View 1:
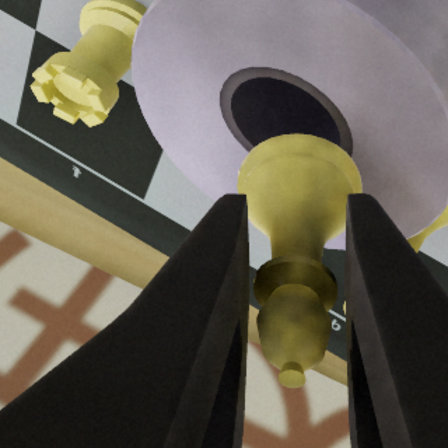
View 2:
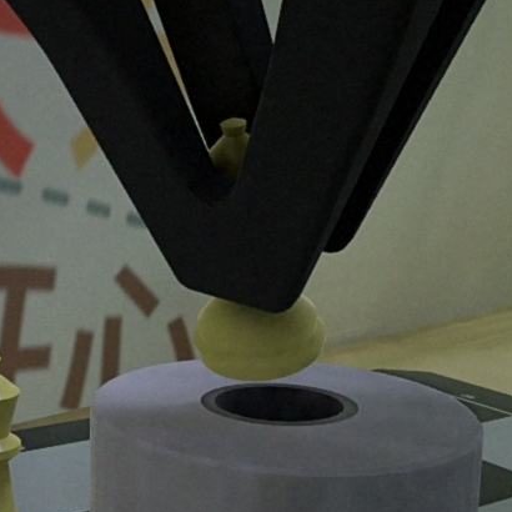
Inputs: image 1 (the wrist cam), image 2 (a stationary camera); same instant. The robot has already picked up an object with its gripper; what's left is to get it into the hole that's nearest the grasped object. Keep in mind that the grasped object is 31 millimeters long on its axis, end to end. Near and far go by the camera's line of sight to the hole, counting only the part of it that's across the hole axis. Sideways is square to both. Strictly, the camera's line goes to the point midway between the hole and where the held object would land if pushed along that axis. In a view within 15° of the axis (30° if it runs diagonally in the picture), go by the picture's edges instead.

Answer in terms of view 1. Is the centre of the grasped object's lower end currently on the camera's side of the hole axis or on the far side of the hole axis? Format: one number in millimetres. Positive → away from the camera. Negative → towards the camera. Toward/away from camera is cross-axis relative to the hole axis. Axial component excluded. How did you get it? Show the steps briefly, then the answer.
View 1: leading end at (299, 180), hole at (284, 124)
View 2: leading end at (259, 343), hole at (278, 402)
Let g be the gap along the axis, d the offset away from view 1's camera, and s the offset to the right in view 1
s ≈ 5.8 mm
In view 1 it looks 5.3 mm out along the axis: 0.75 g + 0.66 d - 0.02 s = 5.3
In view 2 it looks -2.7 mm across the axis (right is positive): -0.64 d - 0.77 s = -2.7
Solving: g = 9.6 mm, d = -2.8 mm
Answer: -2.8
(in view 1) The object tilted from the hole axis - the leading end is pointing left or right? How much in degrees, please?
Left, 18 degrees
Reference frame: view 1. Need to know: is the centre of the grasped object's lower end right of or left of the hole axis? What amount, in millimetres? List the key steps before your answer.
Leading end at (299, 180), hole at (284, 124)
Gap along the axis ≈ 9.5 mm
Pushed straight in, it lands at (325, 134)
Its miss has a component of 40.2 px right
Scale that way ≈ 6.97 px/mm
Offset = 40.2 / 6.97 = 5.8 mm
Answer: Right, 5.8 mm
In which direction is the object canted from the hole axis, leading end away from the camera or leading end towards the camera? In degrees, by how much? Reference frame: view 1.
Away, 15 degrees
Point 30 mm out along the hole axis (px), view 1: (185, 284)
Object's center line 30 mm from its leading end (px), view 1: (299, 365)
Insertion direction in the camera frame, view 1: [0.38, -0.55, 0.74]
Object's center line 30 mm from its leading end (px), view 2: (243, 130)
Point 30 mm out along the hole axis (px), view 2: (286, 183)
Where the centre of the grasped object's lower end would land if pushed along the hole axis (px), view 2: (257, 413)
